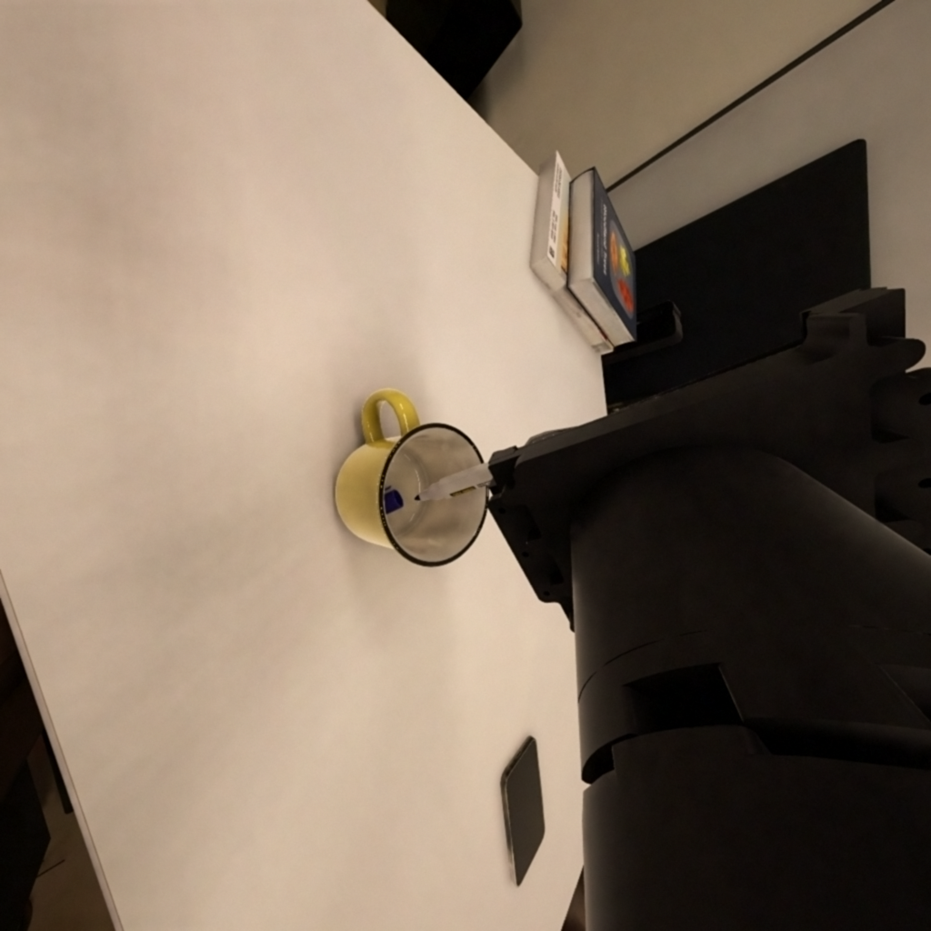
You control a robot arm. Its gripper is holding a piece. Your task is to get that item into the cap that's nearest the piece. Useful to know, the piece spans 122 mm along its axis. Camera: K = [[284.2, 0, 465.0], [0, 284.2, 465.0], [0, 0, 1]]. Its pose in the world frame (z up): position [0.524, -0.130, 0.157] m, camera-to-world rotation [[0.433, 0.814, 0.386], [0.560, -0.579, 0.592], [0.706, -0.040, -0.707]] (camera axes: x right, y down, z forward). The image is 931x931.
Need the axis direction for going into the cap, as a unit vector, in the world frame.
[0.00, -0.69, -0.72]

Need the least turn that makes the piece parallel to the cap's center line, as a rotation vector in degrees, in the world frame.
[-20, 3, -3]

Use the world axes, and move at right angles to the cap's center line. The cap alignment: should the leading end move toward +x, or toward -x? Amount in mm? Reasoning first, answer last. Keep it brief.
Move toward the bottom of the picture ≈ -6.1 mm, along [0.91, -0.29, 0.28]
Move away from the viewer ≈ 0.1 mm, along [0.40, 0.66, -0.63]
x: -6.1 × 0.91 + 0.1 × 0.4 = -5.5 mm
Answer: -x, 5.5 mm

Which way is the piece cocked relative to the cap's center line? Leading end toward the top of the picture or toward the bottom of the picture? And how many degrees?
up, 5°

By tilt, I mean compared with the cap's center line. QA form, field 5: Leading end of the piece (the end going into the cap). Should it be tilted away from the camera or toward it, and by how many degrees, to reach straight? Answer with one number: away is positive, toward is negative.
-20°

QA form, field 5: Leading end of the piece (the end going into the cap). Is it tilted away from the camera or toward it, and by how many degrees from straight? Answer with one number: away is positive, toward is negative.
20°
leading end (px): [414, 499]
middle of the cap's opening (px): [398, 498]
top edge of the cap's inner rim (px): [394, 490]
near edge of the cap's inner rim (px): [395, 499]
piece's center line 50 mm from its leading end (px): [469, 479]
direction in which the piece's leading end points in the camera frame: [-0.84, 0.32, 0.43]
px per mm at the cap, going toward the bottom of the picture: 1.3
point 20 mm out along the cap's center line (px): [421, 487]
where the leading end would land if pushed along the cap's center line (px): [401, 505]
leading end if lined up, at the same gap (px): [411, 491]
